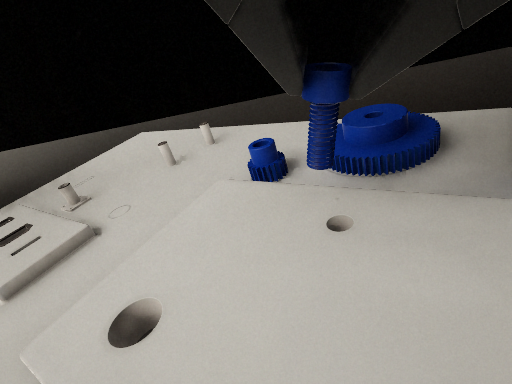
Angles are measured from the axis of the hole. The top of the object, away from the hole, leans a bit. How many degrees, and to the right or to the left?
14° to the right
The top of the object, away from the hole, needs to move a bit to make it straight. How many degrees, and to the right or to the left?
14° to the left
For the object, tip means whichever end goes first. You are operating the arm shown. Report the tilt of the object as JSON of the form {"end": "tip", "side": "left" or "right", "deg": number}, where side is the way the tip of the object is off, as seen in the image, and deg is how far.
{"end": "tip", "side": "left", "deg": 14}
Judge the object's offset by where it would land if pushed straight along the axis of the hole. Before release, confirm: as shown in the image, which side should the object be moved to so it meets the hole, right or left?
Right
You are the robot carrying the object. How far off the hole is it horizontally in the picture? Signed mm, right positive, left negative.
-3 mm
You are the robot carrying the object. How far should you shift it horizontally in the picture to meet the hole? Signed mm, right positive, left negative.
+3 mm
